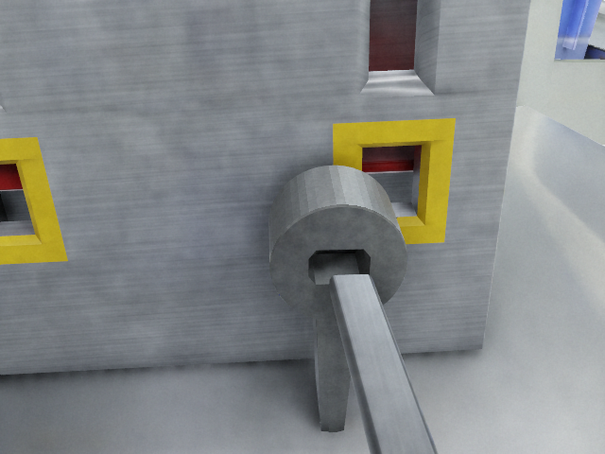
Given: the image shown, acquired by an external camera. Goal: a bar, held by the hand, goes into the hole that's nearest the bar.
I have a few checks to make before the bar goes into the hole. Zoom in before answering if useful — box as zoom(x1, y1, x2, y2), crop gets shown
zoom(250, 200, 440, 390)
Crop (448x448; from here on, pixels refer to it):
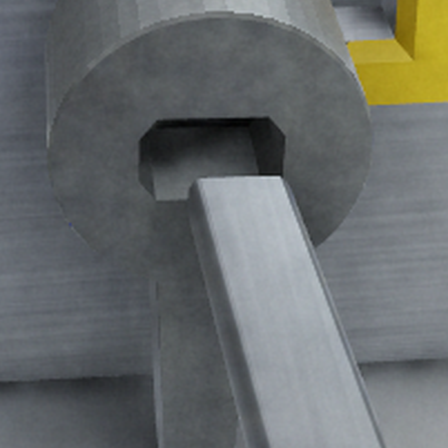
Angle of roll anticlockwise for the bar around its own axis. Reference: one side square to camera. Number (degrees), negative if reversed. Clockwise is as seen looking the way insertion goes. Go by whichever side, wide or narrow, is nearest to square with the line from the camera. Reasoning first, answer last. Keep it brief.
Across its leading end, its midline runs from [186, 194] to [286, 191]
Square to the camera, that would run from [188, 208] to [285, 178]
So it's rolled about 18° clockwise
Answer: -18
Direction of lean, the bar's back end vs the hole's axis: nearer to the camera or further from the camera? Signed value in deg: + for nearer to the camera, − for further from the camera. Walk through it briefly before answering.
Leading end at [236, 193]
30 mm back along its center line: [294, 376]
If it were straight, that would be at [279, 403]
The difference has a component of 22.6 px nearer to the camera
At about 9.19 px/mm, that's 22.6 / 9.19 = 2.5 mm
Its back end leans asin(2.5 / 30) = 5° that way, so its leading end points further from the camera
Answer: 5
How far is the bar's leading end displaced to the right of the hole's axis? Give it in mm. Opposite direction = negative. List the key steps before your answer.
Leading end at [236, 193], hole at [211, 159]
Gap along the axis ≈ 5.4 mm
Pushed straight in, it lands at [230, 162]
Its miss has a component of 17.7 px to the right
Scale that way ≈ 9.88 px/mm
Offset = 17.7 / 9.88 = 1.8 mm
Answer: 1.8
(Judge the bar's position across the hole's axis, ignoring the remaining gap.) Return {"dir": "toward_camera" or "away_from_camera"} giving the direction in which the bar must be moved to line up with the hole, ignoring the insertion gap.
{"dir": "toward_camera"}
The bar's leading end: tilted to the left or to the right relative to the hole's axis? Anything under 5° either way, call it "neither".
neither
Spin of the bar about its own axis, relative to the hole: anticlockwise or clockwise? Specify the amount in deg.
1° clockwise
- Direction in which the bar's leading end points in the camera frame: [-0.09, -0.42, 0.90]
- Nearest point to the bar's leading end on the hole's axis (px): [217, 189]
